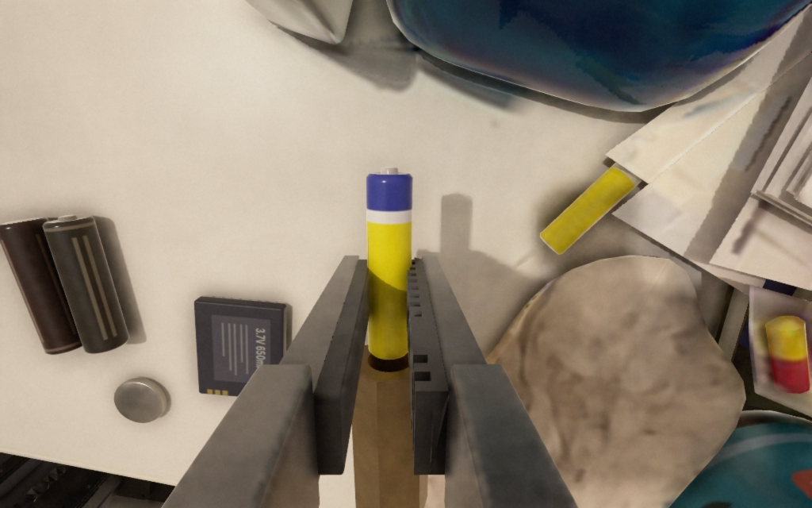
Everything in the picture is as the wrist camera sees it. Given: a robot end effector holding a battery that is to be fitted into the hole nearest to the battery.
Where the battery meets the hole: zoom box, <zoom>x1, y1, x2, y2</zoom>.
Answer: <zoom>280, 200, 500, 420</zoom>
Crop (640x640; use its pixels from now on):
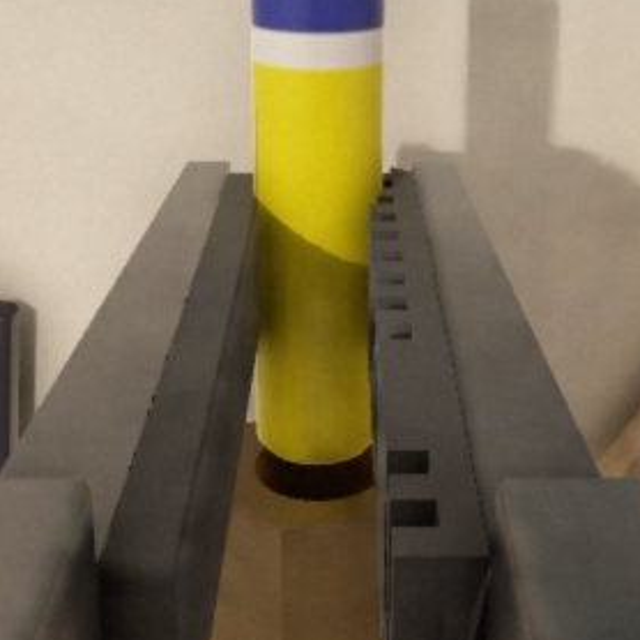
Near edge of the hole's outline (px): (321, 501)
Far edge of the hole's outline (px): (319, 430)
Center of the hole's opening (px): (320, 464)
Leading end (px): (317, 439)
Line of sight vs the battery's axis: 61 degrees
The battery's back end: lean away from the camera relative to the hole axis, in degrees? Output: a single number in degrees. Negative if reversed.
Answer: 1
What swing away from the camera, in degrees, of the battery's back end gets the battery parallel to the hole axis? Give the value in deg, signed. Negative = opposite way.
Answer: -1
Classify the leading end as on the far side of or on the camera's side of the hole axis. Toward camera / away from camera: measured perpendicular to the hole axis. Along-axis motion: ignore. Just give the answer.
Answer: Far side
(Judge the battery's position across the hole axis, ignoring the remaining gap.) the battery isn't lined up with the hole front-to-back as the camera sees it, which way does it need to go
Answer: forward, toward the camera
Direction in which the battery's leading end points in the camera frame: [-0.01, 0.97, 0.26]
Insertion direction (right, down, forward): [0.00, 0.96, 0.28]
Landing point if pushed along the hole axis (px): (317, 451)
